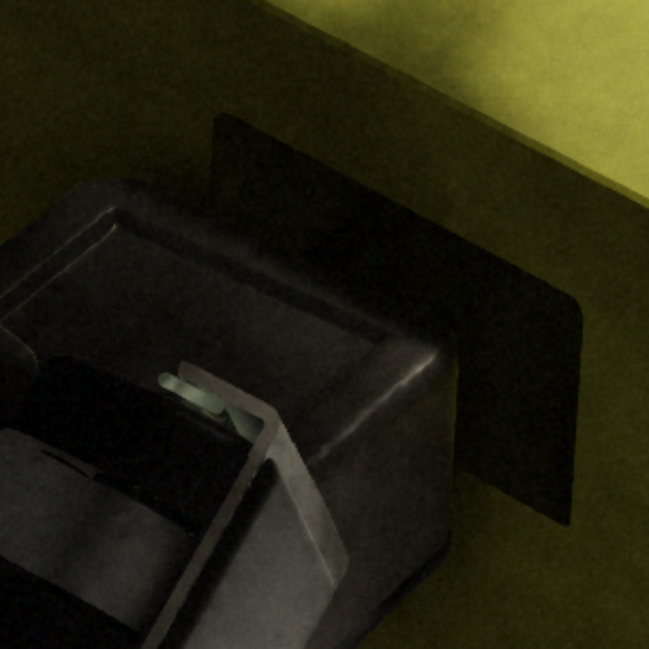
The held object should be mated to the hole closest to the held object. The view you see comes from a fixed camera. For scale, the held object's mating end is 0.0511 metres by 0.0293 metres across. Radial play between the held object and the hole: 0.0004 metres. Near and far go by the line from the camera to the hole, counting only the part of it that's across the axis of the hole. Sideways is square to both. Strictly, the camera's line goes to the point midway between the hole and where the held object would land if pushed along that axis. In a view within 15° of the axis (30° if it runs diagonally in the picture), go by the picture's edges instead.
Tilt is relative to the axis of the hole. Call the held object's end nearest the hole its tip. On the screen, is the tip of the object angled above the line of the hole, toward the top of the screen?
Yes
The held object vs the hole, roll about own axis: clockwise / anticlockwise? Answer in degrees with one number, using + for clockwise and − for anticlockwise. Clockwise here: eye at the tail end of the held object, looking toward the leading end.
0
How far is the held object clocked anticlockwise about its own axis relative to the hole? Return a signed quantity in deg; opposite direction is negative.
0
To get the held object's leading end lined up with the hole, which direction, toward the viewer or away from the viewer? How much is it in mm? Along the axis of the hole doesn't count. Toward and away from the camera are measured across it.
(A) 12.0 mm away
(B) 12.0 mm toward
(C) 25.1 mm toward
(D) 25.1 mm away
B
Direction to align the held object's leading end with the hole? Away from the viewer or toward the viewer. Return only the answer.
Toward
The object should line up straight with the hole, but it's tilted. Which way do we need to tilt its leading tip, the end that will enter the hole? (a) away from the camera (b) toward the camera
b
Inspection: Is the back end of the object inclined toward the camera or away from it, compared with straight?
The back end is inclined 2° toward the camera.
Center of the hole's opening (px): (386, 313)
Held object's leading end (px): (287, 340)
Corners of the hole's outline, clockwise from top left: (206, 101), (586, 303), (569, 529), (201, 323)
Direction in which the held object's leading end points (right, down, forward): [0.59, -0.48, 0.65]
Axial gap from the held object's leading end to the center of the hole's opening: 3.8 mm
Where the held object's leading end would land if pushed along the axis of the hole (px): (310, 324)
